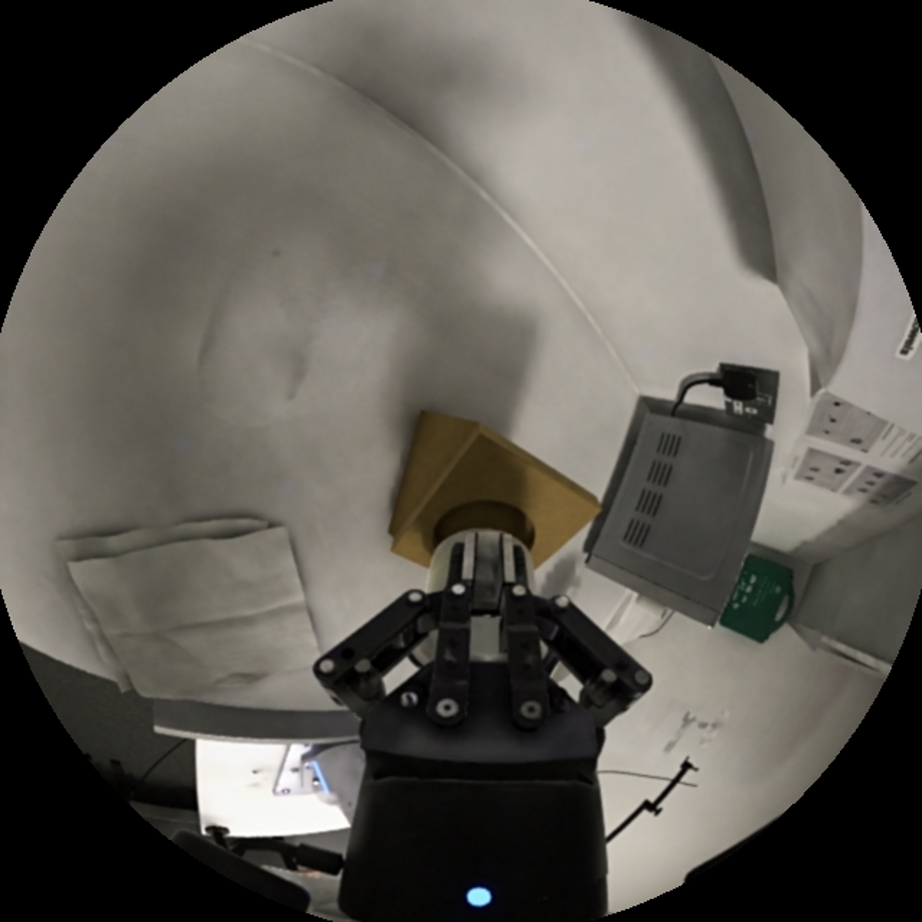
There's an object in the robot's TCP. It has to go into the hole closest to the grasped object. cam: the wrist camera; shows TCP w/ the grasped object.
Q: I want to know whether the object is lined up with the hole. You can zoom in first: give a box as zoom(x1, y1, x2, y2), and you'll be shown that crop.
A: zoom(370, 460, 600, 690)
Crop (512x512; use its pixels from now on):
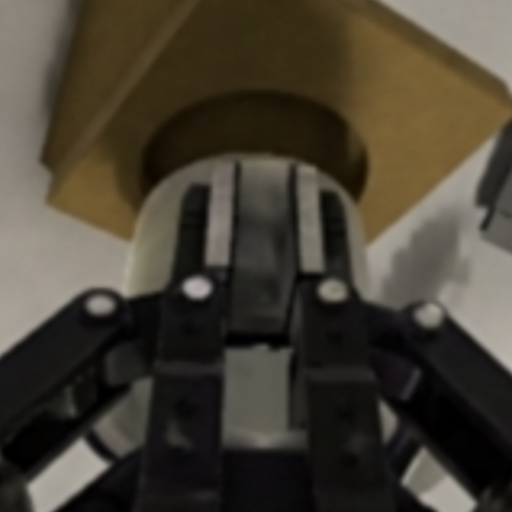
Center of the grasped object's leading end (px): x=249, y=235
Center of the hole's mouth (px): x=253, y=179
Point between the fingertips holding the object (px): x=261, y=193
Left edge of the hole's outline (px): x=138, y=183
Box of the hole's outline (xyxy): [137, 90, 368, 252]
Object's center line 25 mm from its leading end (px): x=248, y=287
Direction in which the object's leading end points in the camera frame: [0.07, -0.44, 0.89]
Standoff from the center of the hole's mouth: 9.8 mm
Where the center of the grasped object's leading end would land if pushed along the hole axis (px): x=249, y=215
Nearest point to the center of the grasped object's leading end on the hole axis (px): x=254, y=200
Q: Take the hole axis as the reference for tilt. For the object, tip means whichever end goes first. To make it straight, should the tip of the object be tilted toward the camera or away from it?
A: The tip should be tilted 5° toward the camera.
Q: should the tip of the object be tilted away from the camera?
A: no
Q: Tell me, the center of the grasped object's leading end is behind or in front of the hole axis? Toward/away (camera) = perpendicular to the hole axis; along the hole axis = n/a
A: Behind
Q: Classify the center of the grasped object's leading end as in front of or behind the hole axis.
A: Behind
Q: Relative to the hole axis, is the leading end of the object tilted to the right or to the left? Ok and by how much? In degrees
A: Right, 2°
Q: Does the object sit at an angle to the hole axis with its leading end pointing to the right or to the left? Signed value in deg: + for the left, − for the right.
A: -2
